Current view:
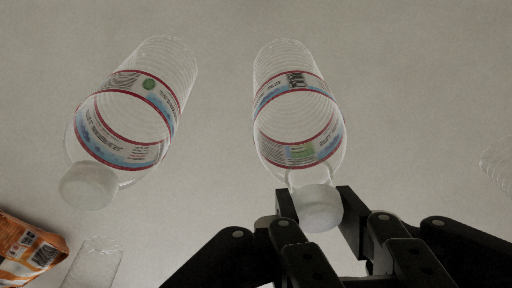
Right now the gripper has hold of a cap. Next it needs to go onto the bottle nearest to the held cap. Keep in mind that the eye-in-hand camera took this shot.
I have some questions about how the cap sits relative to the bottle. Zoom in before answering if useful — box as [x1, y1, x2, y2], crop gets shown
[260, 150, 360, 250]
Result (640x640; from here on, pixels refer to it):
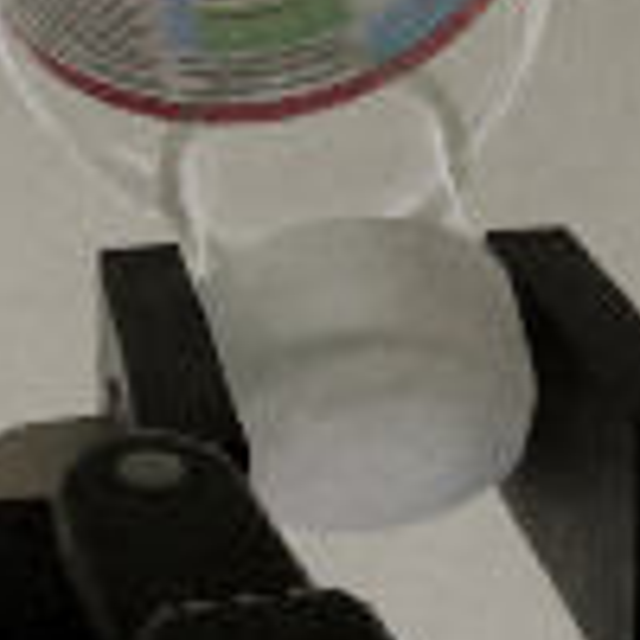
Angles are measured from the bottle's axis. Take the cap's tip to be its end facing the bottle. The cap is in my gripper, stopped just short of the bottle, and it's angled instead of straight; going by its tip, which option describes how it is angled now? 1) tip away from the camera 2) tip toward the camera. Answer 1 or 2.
2
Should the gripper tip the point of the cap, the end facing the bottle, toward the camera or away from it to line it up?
Away from it
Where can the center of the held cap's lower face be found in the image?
(340, 327)
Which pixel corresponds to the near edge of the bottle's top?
(308, 149)
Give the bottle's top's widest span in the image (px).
268
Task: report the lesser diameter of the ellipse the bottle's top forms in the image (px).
194
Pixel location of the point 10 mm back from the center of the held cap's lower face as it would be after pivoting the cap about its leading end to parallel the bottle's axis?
(361, 419)
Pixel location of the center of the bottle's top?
(331, 248)
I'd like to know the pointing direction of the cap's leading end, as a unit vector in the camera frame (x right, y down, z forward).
[-0.04, -0.65, 0.76]
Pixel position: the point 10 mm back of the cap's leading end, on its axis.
(363, 428)
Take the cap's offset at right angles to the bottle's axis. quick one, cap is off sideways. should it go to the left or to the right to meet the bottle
to the right
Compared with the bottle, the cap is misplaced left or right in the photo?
Left
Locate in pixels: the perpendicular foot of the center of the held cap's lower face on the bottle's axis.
(346, 308)
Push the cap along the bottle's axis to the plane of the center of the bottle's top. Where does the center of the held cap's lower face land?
(325, 268)
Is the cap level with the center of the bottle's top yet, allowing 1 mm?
No
